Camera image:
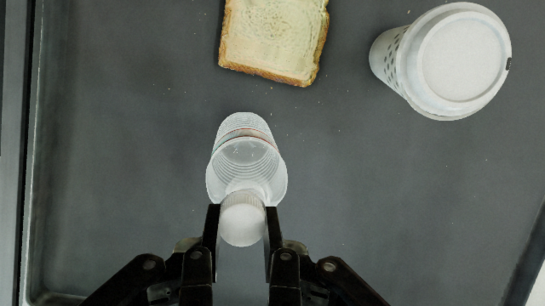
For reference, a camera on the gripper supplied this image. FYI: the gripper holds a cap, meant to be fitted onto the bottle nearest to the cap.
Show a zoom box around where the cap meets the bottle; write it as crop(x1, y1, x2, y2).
crop(190, 170, 290, 270)
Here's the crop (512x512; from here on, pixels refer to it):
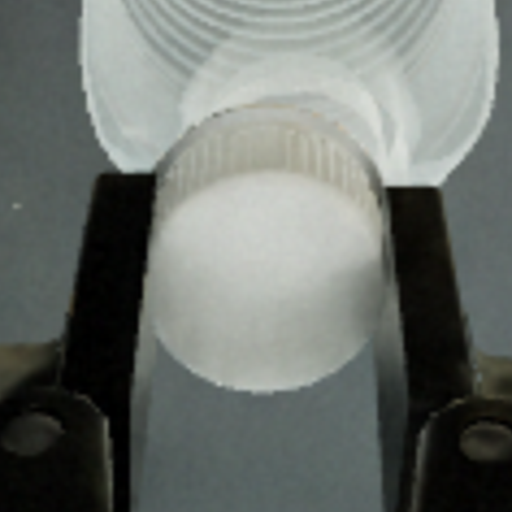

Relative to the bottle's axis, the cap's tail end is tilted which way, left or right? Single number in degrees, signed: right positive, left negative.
+0.7

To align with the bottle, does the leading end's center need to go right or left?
right

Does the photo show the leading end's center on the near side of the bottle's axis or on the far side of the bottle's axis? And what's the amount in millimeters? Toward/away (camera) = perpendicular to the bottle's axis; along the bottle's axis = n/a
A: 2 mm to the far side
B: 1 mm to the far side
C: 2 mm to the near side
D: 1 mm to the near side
C

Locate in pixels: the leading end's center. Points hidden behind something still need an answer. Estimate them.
[265, 215]

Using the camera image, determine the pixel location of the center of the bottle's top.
[295, 177]

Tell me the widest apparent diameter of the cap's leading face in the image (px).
248

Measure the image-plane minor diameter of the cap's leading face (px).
222

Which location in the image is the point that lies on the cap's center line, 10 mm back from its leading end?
[266, 258]

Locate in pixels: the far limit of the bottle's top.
[295, 263]

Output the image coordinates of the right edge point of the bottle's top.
[388, 176]

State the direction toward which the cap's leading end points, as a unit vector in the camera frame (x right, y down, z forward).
[-0.09, -0.29, 0.95]

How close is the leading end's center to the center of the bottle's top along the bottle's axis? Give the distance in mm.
15 mm

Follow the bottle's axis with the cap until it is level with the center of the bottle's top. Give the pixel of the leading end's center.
[265, 163]

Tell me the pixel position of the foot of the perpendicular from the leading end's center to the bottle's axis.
[296, 231]
